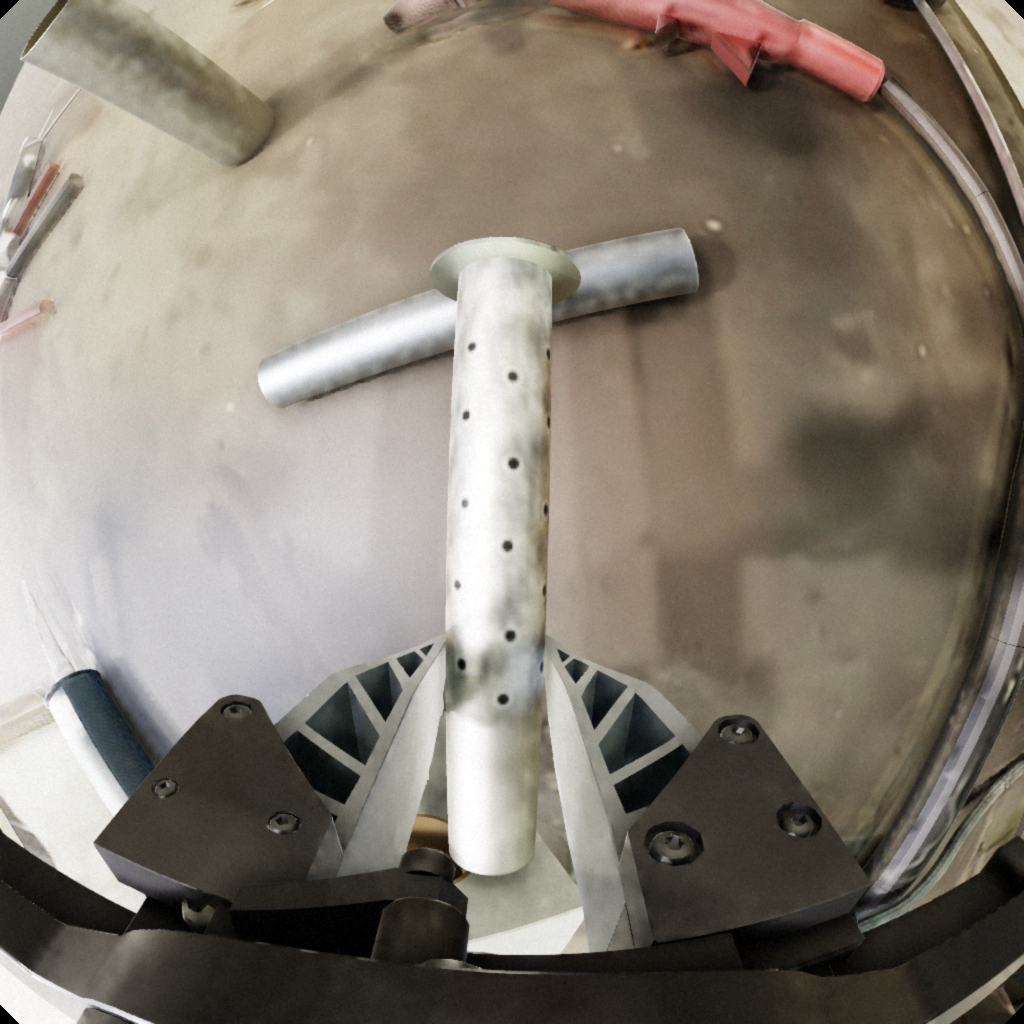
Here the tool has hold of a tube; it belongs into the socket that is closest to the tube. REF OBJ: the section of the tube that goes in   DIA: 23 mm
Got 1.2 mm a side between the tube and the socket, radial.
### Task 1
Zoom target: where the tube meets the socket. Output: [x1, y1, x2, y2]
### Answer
[300, 570, 690, 960]
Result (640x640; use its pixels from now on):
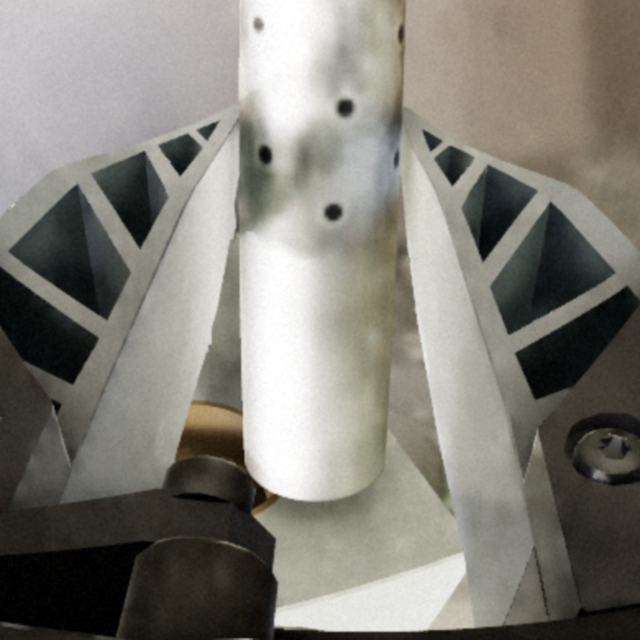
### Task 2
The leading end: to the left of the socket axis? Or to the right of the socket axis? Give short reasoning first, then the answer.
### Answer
Leading end at (314, 459), socket at (207, 457)
Gap along the axis ≈ 5.1 mm
Pushed straight in, it lands at (308, 477)
Its miss has a component of 102.9 px right
Scale that way ≈ 6.01 px/mm
Offset = 102.9 / 6.01 = 17.1 mm
Answer: Right
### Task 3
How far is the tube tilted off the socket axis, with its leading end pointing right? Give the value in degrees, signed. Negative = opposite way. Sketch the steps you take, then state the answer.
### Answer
Leading end at (314, 459)
50 mm back along its center line: (319, 188)
If it were straight, that would be at (394, 224)
The difference has a component of 80.6 px left
At about 7.2 px/mm, that's 80.6 / 7.2 = 11.2 mm
Its back end leans asin(11.2 / 50) = 13° that way, so its leading end points right
Answer: 13
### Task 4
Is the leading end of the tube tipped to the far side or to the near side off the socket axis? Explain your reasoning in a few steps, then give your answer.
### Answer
If it were straight, the tube would be seen about 42° from end-on
It's seen about 51° from end-on
Its back end leans 51 - 42 = 9° to the far side, so its leading end points to the near side
Answer: Near side
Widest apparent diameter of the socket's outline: 153 px
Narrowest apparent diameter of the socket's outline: 107 px
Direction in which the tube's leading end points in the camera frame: [-0.03, 1.00, -0.01]
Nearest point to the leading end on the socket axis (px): (211, 439)
